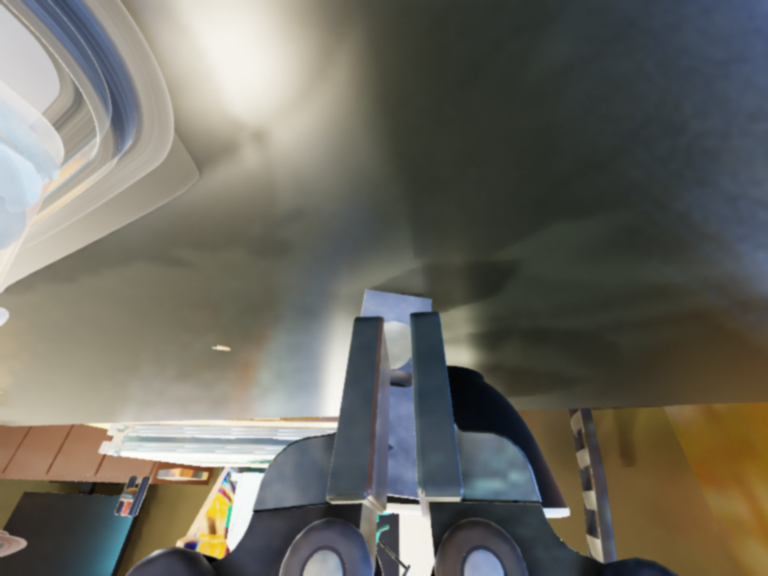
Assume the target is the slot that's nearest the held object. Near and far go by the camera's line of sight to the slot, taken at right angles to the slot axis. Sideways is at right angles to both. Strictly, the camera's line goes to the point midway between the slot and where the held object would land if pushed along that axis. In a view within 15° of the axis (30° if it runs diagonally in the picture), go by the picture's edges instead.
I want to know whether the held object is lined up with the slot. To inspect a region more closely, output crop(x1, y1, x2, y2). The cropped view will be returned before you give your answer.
crop(350, 310, 460, 420)
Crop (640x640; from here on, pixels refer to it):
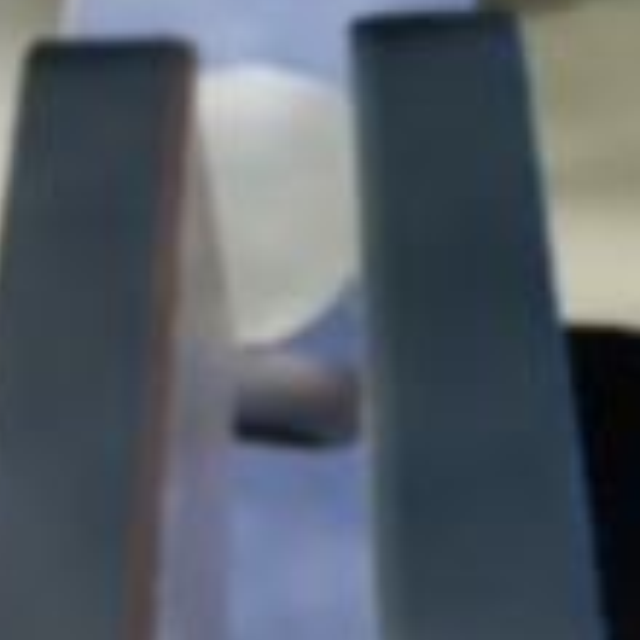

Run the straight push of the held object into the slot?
Not yet. Tilt the held object's rear end 6.5° right and 9.1° closer to the camera, pivoting on its leading end. Move the held object 1.5 mm right. Then guide it straight in.
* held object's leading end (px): (231, 338)
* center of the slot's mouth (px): (244, 392)
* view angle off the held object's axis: 29.8°
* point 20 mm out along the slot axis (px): (300, 247)
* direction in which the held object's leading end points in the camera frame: [-0.04, 0.70, 0.72]

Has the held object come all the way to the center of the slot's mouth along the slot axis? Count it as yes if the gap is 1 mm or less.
no
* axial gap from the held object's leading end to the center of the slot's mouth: 7.7 mm
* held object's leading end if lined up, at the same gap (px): (263, 343)
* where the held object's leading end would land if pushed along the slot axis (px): (214, 387)
